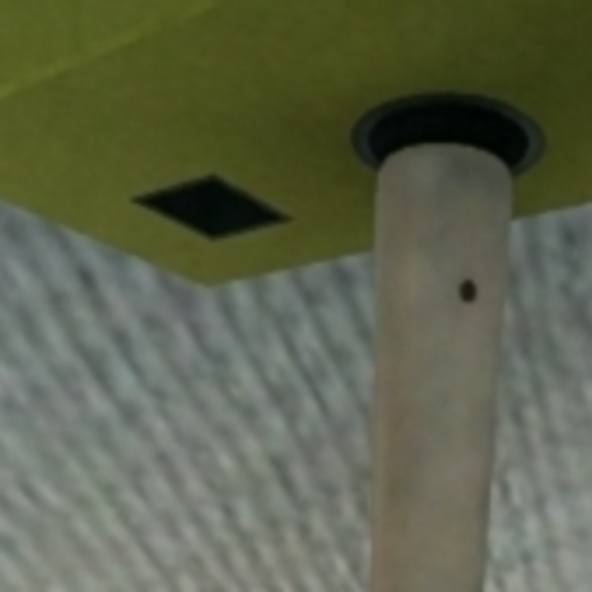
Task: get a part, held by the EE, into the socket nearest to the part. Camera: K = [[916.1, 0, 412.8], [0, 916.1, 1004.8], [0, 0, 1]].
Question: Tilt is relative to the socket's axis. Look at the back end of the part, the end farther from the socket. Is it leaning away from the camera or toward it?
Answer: Away

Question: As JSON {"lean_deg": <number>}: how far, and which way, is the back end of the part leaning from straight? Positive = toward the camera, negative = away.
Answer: {"lean_deg": -6}

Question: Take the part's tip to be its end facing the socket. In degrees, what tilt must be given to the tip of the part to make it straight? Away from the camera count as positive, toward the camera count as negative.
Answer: +6°

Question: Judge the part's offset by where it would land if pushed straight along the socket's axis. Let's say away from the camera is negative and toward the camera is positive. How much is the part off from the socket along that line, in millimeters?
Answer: +4.2 mm
